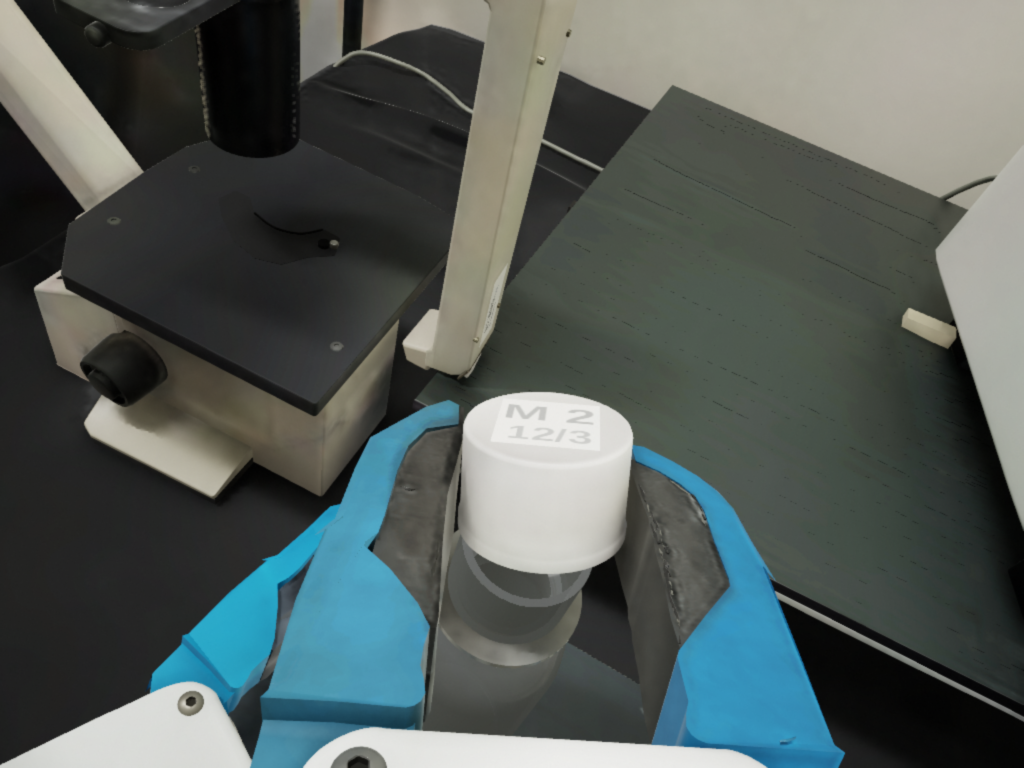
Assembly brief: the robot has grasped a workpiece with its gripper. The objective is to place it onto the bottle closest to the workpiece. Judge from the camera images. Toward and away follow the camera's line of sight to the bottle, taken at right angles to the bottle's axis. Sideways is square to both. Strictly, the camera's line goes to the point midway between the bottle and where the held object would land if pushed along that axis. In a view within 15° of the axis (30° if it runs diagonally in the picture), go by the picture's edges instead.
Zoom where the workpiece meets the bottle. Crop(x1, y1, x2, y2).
crop(370, 400, 650, 680)
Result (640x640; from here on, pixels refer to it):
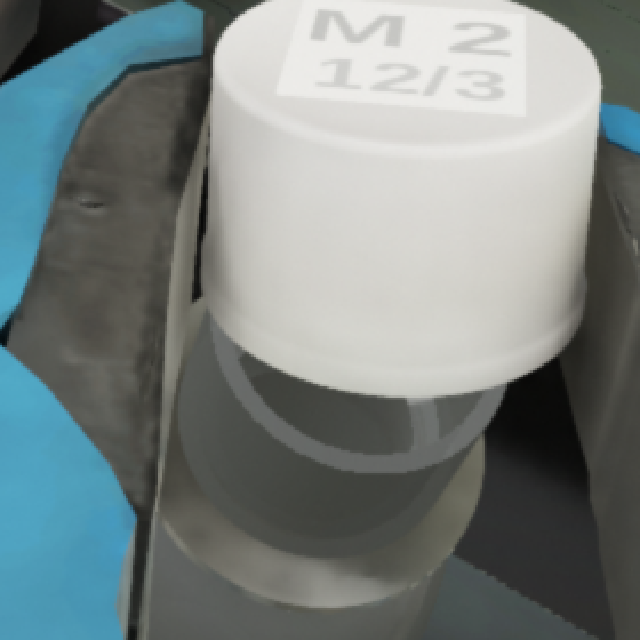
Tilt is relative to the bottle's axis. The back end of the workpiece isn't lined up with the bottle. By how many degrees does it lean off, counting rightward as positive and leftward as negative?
-19°
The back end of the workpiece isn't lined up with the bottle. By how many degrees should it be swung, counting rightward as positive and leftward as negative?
+19°
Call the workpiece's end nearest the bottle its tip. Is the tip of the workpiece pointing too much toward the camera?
Yes
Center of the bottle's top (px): (363, 325)
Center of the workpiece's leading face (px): (392, 278)
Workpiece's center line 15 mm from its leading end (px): (400, 156)
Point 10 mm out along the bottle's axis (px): (384, 281)
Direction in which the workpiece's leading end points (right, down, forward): [-0.04, 0.92, 0.38]
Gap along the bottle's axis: 11.2 mm
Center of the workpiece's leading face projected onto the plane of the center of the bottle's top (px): (367, 327)
